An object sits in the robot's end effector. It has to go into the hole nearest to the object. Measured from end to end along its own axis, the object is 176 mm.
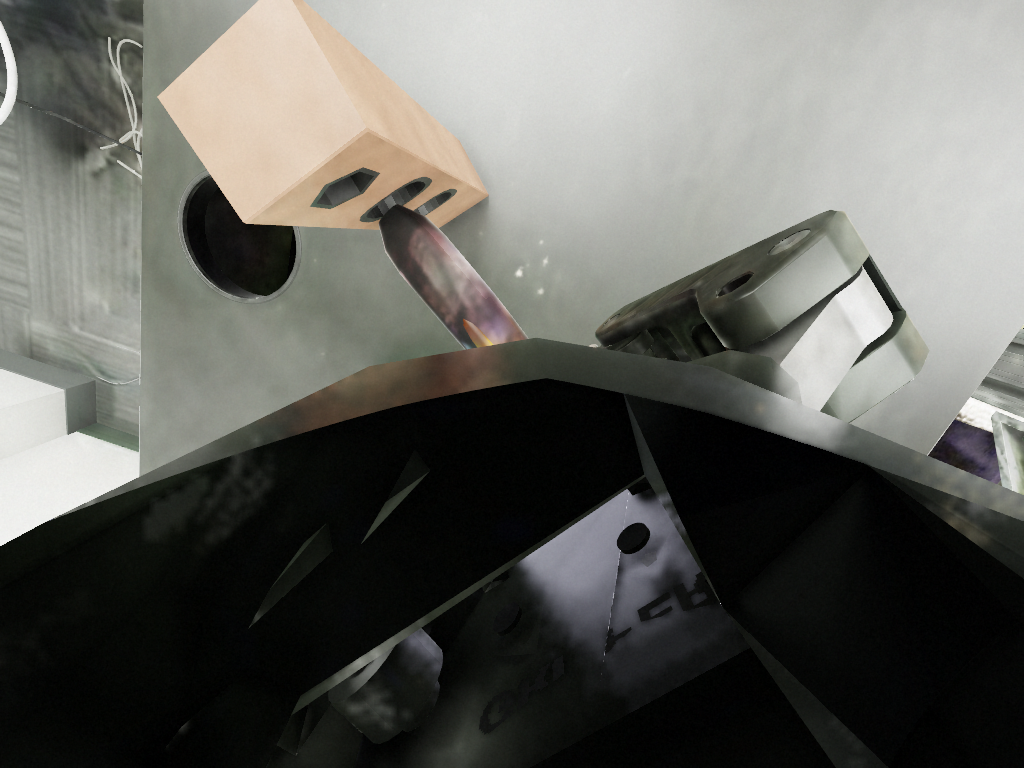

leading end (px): (390, 214)
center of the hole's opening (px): (396, 200)
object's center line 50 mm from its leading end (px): (474, 322)
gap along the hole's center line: 2.0 mm
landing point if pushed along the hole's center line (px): (387, 209)
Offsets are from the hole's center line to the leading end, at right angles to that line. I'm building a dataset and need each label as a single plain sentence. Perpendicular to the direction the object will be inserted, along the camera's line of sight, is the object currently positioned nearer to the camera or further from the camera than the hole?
It is positioned further from the camera.
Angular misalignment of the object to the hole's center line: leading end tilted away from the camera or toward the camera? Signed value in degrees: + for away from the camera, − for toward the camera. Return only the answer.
11
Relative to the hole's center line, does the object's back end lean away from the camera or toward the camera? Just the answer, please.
toward
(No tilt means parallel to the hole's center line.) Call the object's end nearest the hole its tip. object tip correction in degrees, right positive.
7
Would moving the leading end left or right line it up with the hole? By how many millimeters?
right, 4.5 mm
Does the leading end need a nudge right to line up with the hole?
yes
